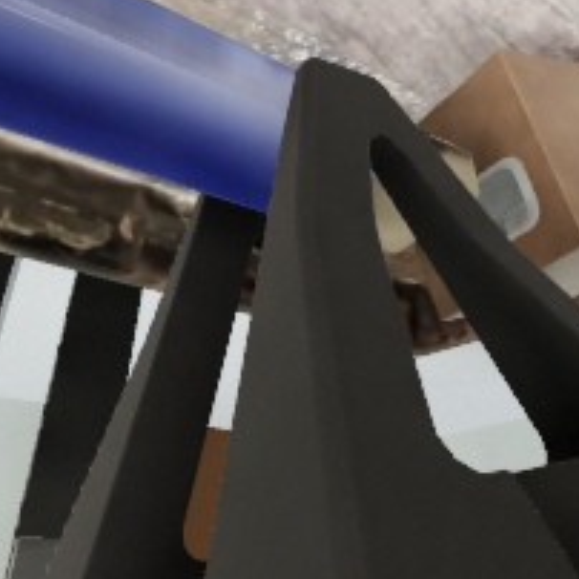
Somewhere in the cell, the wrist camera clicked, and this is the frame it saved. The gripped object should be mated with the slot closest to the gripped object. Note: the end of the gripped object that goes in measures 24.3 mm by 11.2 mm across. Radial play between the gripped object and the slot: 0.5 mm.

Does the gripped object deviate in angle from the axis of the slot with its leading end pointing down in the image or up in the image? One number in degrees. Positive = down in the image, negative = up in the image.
18.2
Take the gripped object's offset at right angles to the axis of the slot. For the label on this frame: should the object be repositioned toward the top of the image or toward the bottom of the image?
Bottom
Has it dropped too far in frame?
No
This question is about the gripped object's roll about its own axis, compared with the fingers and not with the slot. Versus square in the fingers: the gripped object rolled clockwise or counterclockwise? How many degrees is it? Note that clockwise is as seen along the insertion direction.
1.3 deg counterclockwise
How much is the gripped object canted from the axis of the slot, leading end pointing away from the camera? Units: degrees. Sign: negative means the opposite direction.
-0.5
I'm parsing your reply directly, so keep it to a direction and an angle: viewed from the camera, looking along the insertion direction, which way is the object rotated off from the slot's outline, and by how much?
counterclockwise 3.7°
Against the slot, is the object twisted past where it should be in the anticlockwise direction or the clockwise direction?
anticlockwise
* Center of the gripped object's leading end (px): (434, 205)
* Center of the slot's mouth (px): (475, 219)
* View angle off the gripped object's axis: 49.5 deg
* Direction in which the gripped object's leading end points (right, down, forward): [0.77, 0.30, 0.57]
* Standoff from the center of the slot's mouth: 11.9 mm
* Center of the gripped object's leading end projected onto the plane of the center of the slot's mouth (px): (477, 203)
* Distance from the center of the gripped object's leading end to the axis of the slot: 3.2 mm
